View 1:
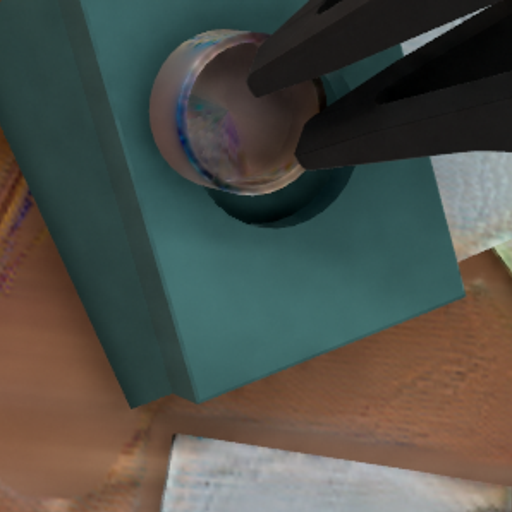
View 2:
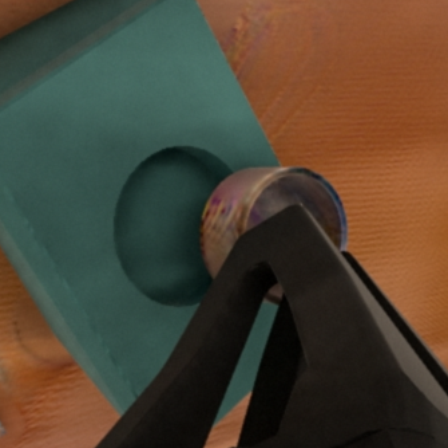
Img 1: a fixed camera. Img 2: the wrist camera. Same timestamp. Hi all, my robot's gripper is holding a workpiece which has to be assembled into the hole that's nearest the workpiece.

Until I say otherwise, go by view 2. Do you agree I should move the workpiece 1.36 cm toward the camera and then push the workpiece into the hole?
Yes. It's already straight, so go ahead.

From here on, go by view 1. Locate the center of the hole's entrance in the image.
[277, 136]

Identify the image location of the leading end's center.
[223, 108]

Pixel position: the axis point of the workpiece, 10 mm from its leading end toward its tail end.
[247, 113]

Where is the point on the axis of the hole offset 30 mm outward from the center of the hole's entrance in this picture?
[354, 150]

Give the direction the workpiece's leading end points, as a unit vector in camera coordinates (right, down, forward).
[-0.41, -0.13, 0.90]

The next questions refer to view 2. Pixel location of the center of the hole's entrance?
[184, 226]

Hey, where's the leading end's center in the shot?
[255, 234]

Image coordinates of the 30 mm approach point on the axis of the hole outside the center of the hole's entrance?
[276, 233]

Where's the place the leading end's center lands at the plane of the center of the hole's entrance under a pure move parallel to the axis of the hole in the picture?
[239, 232]

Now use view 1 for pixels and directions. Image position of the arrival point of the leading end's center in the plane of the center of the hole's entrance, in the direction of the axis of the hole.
[210, 106]

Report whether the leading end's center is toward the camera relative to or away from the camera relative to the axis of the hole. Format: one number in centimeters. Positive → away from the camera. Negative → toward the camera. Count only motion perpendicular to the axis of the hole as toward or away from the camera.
-1.33

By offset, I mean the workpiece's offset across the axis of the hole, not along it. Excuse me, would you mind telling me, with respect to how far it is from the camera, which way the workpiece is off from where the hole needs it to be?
Too near the camera
